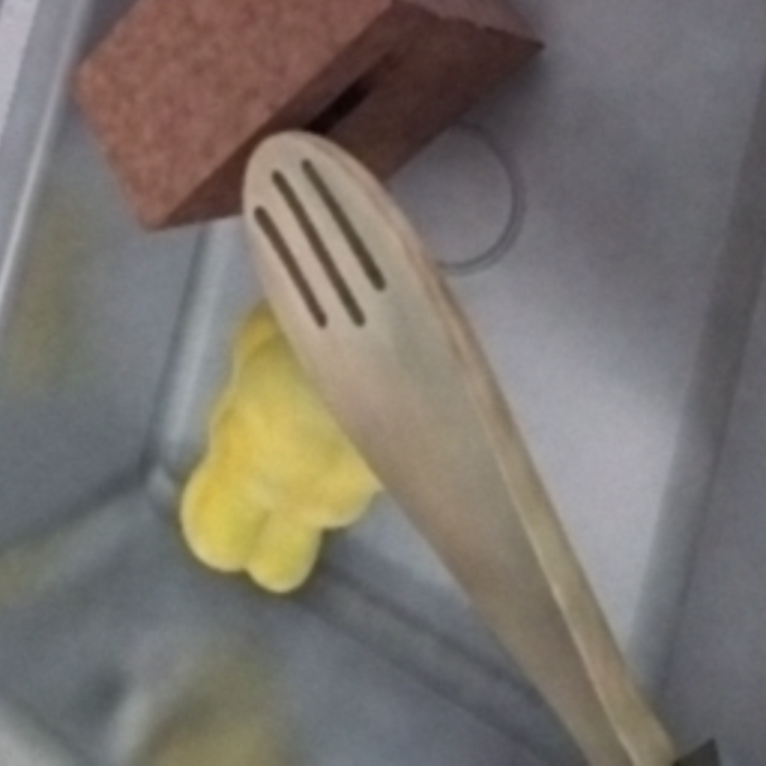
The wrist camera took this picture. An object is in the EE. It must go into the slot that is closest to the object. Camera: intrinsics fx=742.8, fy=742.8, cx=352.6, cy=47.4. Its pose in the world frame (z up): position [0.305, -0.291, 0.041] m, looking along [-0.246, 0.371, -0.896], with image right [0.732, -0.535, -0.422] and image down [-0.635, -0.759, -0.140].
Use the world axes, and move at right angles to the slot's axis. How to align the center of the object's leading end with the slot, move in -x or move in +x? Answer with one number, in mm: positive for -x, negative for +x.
-6.3
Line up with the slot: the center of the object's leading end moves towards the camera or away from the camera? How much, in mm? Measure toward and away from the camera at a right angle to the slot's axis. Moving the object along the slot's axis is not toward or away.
away, 13.7 mm
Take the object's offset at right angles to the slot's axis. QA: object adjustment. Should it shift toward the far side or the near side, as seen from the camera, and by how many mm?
Far side, 13.7 mm
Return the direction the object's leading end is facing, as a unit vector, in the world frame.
[0.01, 1.00, 0.01]
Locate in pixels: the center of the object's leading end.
(262, 144)
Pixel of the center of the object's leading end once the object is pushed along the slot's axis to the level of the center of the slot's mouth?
(256, 134)
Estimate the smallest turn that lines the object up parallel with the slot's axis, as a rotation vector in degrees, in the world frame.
[-1, 0, 1]
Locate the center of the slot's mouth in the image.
(330, 116)
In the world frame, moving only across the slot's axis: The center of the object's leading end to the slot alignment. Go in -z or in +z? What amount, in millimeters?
-z, 17.4 mm
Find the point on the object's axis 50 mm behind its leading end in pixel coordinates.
(436, 433)
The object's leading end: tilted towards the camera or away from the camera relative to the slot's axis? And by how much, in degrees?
towards, 1°
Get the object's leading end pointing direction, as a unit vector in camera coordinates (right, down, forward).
[-0.53, -0.77, 0.36]
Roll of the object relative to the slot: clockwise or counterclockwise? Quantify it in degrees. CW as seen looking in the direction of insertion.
counterclockwise, 15°
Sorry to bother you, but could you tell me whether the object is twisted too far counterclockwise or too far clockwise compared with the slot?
Counterclockwise
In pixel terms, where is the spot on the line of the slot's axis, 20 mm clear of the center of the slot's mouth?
(390, 207)
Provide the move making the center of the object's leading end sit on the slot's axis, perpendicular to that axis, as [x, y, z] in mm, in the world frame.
[6.3, 0.0, -17.4]
